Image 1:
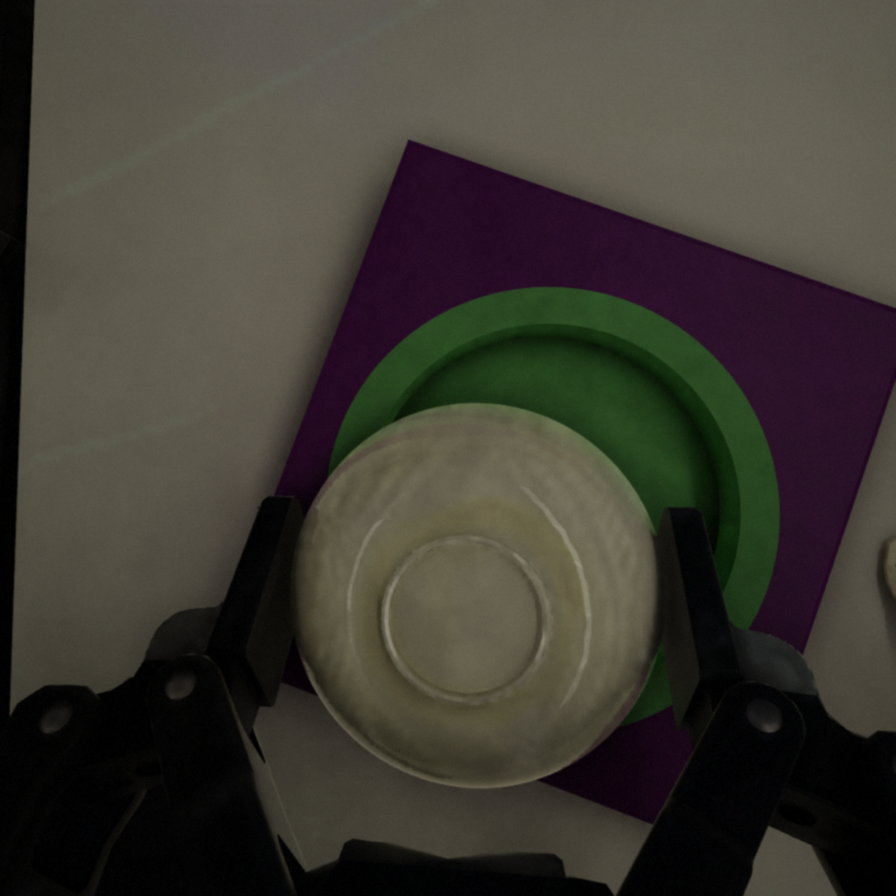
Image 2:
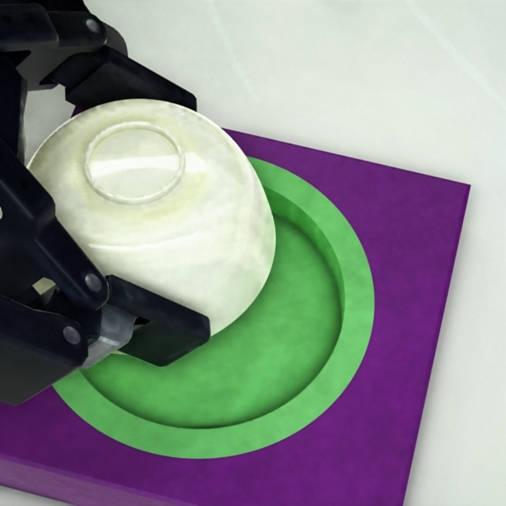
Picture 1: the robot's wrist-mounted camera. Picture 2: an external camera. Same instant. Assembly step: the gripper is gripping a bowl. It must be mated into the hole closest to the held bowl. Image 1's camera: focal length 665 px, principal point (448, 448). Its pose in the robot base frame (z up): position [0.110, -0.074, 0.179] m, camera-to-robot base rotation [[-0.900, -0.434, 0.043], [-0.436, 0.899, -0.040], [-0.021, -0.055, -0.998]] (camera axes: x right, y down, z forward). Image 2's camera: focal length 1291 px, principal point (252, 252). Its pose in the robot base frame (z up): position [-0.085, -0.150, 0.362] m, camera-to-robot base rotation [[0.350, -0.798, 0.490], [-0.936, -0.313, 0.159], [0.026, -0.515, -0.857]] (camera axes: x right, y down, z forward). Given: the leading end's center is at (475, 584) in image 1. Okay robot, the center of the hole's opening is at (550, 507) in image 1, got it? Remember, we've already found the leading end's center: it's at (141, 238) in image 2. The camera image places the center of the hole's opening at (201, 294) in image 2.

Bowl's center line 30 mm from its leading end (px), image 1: (467, 608)
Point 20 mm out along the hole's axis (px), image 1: (564, 511)
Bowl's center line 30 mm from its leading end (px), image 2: (137, 176)
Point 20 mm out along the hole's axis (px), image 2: (201, 260)
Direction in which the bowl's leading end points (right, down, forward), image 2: [-0.03, 0.57, 0.82]
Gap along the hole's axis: 5.7 mm
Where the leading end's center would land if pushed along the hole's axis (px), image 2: (142, 248)
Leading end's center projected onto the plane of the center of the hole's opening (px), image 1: (475, 580)

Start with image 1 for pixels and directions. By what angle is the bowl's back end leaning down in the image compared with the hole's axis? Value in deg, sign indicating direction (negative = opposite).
-1

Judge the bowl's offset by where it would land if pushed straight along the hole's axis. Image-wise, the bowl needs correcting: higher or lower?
Higher

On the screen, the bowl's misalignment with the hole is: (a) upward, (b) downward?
(b) downward

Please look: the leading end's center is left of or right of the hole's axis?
Left

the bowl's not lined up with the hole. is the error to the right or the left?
to the left

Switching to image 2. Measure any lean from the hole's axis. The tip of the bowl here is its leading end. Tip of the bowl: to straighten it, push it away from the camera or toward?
Away

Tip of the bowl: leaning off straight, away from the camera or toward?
Toward
